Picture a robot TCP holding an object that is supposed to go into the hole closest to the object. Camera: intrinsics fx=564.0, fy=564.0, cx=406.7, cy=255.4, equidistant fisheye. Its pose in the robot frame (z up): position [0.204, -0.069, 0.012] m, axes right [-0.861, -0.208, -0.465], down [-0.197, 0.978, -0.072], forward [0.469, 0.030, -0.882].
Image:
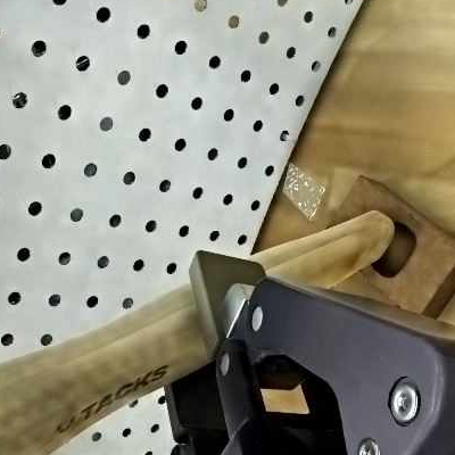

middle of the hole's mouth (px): (392, 249)
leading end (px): (373, 236)
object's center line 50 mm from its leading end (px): (335, 254)
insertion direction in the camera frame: [0.46, 0.07, 0.88]
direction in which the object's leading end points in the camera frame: [0.28, -0.19, 0.94]
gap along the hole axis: 12.2 mm
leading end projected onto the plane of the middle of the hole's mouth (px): (385, 238)
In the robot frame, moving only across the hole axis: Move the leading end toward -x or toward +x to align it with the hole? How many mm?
-x, 5.9 mm
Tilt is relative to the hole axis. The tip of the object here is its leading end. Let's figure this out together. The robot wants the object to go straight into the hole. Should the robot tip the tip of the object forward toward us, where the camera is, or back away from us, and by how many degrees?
Forward toward us, 14 degrees.
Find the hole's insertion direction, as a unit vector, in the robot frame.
[0.00, 0.00, -1.00]
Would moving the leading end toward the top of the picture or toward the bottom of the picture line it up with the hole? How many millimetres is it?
down, 5.4 mm
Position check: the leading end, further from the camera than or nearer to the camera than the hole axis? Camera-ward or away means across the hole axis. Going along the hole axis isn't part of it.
further
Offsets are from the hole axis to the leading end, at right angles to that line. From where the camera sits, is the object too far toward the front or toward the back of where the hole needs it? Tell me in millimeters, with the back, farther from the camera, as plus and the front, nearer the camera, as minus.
+5.7 mm
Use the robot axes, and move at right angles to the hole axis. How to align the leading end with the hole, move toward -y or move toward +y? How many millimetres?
+y, 5.2 mm
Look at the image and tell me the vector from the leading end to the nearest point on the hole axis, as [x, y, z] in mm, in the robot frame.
[-5.9, 5.2, 0.0]
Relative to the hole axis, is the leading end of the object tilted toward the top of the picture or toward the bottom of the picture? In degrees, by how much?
up, 13°
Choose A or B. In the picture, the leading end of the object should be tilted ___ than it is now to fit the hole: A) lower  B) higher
A
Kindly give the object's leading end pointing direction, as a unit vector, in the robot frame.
[0.23, -0.22, -0.95]
